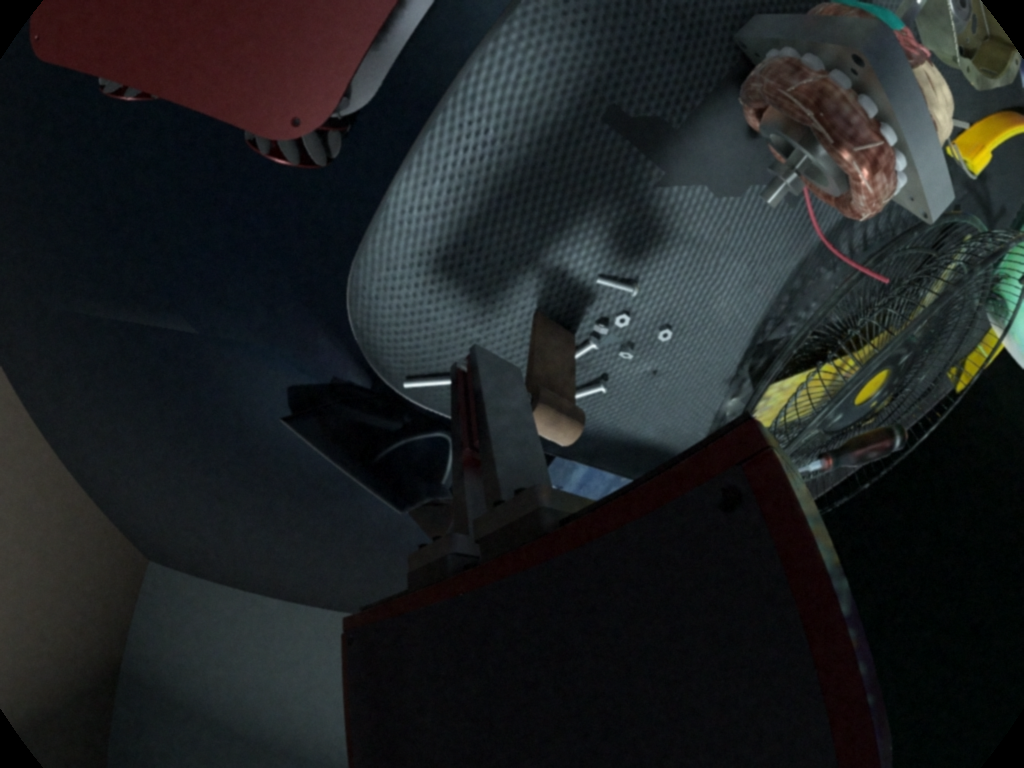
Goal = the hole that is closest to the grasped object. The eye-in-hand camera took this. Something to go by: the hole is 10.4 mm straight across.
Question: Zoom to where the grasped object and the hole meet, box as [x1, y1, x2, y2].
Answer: [460, 340, 560, 440]
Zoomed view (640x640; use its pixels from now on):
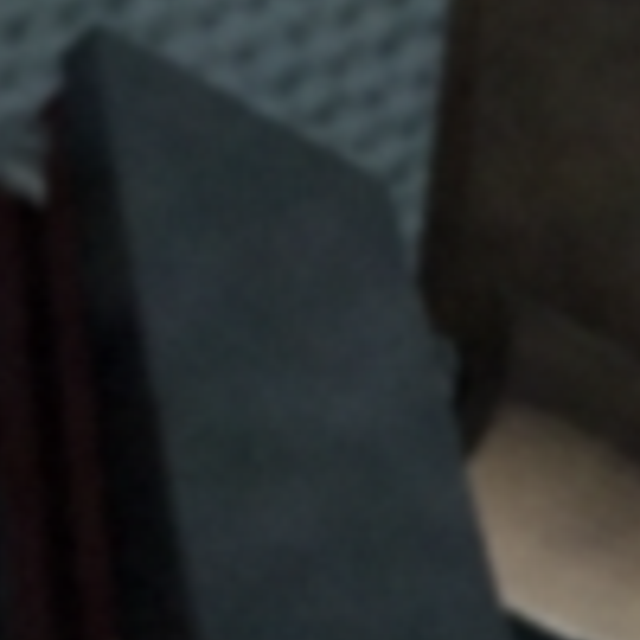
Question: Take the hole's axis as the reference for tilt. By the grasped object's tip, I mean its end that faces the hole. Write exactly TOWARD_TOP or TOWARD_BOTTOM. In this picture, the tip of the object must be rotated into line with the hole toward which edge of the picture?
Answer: TOWARD_TOP
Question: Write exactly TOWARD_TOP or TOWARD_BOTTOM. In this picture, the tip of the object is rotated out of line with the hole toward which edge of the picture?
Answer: TOWARD_BOTTOM
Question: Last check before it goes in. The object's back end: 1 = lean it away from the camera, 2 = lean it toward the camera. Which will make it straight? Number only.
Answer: 1
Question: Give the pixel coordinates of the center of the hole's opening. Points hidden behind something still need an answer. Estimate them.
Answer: [418, 404]
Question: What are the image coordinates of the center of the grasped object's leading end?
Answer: [429, 398]
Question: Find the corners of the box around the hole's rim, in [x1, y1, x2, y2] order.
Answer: [369, 333, 468, 475]
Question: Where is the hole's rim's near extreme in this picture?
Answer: [454, 422]
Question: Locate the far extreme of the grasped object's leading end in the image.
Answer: [399, 383]
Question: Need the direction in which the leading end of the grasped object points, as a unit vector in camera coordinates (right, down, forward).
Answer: [0.73, 0.45, 0.51]
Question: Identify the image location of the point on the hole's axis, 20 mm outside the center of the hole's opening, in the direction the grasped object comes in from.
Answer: [170, 277]
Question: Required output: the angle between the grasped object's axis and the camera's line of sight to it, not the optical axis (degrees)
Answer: 56.6
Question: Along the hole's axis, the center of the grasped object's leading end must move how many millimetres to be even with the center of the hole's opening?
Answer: 0.6 mm
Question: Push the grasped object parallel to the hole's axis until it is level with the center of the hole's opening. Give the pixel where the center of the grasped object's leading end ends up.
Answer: [436, 402]
